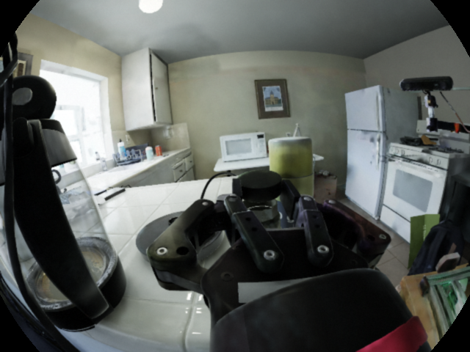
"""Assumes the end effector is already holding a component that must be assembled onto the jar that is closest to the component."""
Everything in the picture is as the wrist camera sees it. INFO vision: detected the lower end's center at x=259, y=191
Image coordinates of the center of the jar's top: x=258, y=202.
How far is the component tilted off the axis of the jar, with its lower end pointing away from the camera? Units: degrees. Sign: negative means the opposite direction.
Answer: +8.9
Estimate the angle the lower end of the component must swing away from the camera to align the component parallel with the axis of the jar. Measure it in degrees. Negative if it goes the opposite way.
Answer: -8.9
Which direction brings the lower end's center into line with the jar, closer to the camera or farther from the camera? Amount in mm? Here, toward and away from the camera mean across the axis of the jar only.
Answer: Hard to tell from this view: somewhere between 4 mm closer and 7 mm farther. I'd look again from closer, or from another side.
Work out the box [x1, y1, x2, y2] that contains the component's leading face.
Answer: [237, 181, 281, 202]
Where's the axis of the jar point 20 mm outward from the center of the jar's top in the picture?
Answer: x=257, y=184
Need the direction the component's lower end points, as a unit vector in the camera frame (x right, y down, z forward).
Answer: [0.11, 0.91, 0.40]
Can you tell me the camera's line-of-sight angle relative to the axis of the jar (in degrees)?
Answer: 66.4
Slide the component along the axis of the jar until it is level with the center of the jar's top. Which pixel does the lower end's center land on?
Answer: x=260, y=202
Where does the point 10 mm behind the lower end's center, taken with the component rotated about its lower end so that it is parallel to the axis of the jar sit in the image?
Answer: x=258, y=181
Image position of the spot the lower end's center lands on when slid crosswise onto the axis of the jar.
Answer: x=257, y=191
